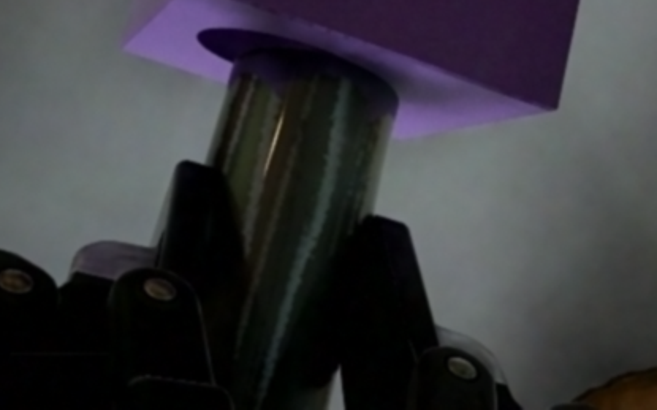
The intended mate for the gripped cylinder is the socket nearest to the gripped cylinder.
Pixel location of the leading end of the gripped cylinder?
[316, 82]
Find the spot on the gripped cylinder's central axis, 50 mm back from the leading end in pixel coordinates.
[248, 343]
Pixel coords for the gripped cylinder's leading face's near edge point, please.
[326, 52]
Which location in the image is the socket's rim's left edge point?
[196, 37]
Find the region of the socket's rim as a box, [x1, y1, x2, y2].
[196, 27, 369, 89]
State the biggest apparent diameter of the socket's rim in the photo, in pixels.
179 px
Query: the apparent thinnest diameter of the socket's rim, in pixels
42 px
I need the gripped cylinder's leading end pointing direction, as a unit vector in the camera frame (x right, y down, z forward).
[0.23, -0.91, 0.34]
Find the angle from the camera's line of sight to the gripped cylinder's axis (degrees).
69.9 deg
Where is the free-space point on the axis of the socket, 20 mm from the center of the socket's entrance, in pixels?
[256, 160]
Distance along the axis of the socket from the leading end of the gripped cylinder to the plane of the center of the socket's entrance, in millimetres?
2.7 mm
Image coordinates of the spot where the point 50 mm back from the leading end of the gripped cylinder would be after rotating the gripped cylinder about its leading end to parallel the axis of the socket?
[249, 344]
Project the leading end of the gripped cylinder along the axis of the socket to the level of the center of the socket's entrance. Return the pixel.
[320, 69]
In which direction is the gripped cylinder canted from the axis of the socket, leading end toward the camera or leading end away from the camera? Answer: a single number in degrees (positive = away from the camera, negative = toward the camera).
7.3
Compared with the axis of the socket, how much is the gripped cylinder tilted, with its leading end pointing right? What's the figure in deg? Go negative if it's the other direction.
0.3
